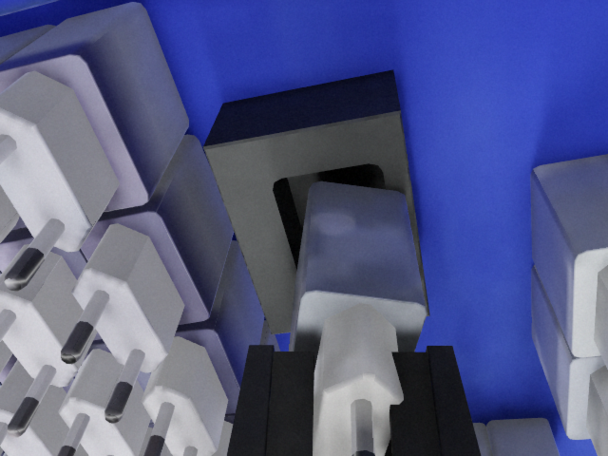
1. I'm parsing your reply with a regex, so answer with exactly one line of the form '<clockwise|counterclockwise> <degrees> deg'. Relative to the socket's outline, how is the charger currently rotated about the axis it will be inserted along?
clockwise 20 deg
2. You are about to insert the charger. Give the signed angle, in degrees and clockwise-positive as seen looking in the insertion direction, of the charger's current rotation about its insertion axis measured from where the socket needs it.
+20°
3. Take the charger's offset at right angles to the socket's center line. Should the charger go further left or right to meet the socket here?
left
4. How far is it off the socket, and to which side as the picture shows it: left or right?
2 mm to the right
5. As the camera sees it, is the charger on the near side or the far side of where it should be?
the far side
